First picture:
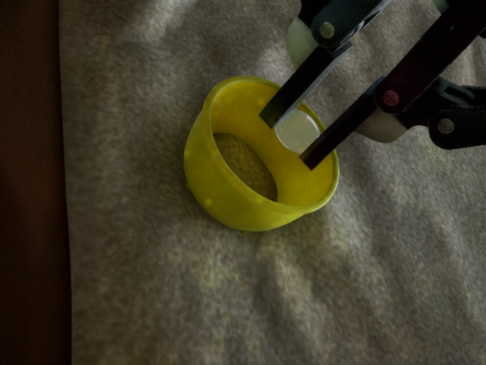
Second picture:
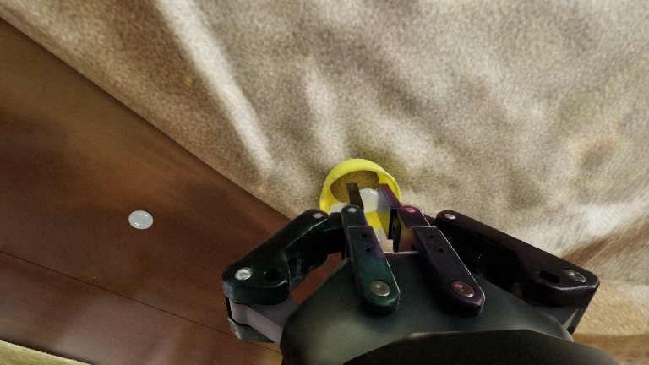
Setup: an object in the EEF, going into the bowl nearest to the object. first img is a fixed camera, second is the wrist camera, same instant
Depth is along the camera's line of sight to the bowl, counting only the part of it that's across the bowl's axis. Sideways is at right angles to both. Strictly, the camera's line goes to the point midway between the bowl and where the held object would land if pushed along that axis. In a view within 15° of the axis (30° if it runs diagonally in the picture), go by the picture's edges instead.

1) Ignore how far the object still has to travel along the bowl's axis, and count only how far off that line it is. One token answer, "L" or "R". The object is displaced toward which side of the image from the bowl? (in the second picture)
R

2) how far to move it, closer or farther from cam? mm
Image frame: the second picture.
farther, 5.0 mm

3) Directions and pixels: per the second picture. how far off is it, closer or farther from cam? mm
closer, 5.0 mm

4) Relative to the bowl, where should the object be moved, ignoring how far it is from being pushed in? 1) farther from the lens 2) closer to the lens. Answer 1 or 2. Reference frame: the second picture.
1

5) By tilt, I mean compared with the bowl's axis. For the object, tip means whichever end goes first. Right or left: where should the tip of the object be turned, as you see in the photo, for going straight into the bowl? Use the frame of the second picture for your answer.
left
